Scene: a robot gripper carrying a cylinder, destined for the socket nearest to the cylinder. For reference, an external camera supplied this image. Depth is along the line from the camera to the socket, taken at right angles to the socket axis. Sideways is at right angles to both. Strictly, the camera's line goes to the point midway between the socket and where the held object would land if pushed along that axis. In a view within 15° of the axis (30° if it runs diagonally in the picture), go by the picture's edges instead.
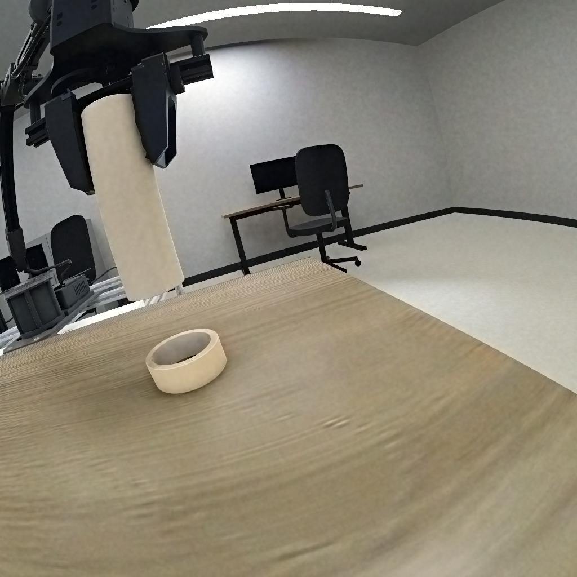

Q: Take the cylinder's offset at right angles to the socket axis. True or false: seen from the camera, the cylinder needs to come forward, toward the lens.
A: False
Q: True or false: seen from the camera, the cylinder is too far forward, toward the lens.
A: True
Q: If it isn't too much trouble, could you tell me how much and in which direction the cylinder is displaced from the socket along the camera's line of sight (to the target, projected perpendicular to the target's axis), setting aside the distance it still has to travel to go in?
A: 3 mm toward the camera
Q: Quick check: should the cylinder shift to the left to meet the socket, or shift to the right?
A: It should shift to the right.
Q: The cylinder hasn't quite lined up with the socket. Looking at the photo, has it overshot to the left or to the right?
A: It has overshot to the left.
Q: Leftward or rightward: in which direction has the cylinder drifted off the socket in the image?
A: Leftward
